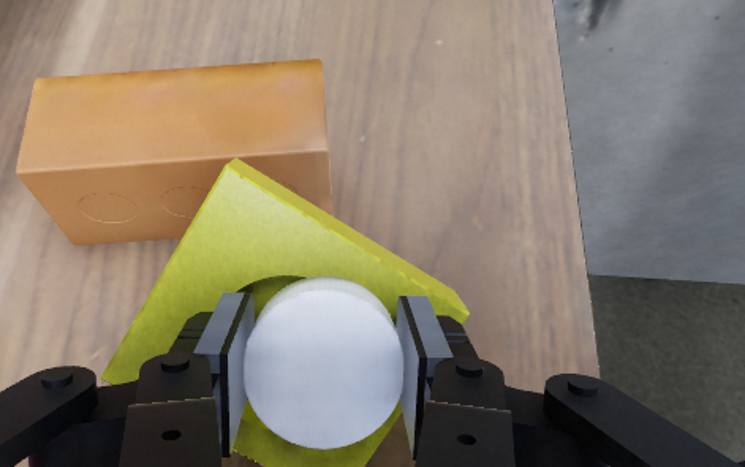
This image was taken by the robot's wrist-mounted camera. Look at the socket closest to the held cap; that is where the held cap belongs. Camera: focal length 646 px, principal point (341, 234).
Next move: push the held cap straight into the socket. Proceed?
Not yet. Swing the held cap's tail end 6° away from the viewer, pivoting on its leading end. Move the held cap 9.2 mm to the left and 4.2 mm away from the viewer. Then slide it straight in.
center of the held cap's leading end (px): (324, 348)
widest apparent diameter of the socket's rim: 166 px
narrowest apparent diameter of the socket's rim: 155 px
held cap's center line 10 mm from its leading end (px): (324, 360)
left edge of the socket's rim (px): (204, 351)
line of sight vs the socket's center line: 23°
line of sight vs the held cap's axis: 16°
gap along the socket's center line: 4.0 mm
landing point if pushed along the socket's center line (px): (324, 342)
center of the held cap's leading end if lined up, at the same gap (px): (286, 361)
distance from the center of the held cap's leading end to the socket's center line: 10.1 mm
